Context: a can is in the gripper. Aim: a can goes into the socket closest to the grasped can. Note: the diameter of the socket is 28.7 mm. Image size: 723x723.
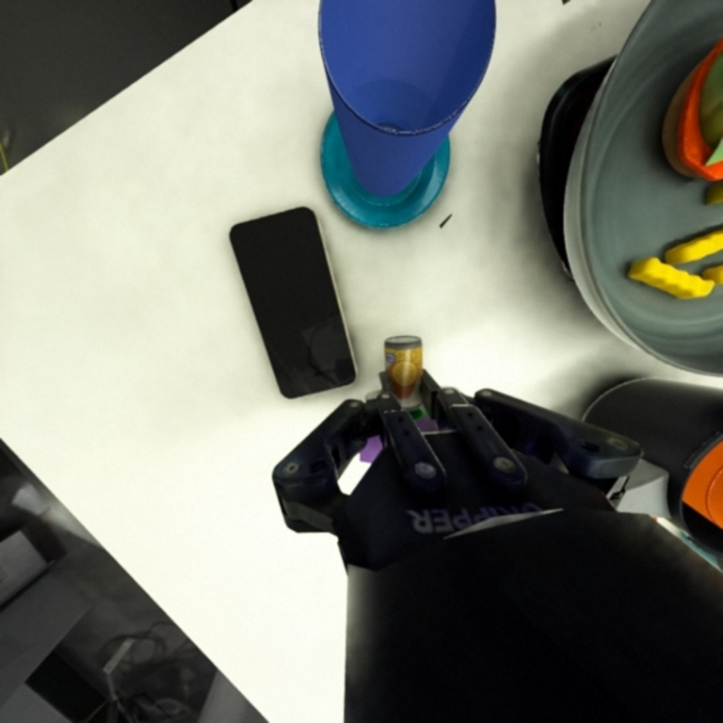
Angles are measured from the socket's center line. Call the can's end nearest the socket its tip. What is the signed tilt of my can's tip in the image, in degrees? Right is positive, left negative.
4°
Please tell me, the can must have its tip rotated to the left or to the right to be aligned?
To the left.
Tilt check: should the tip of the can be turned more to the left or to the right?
left
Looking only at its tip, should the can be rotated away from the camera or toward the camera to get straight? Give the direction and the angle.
Toward the camera, 7°
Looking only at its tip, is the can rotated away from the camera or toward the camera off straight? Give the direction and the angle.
Away from the camera, 7°
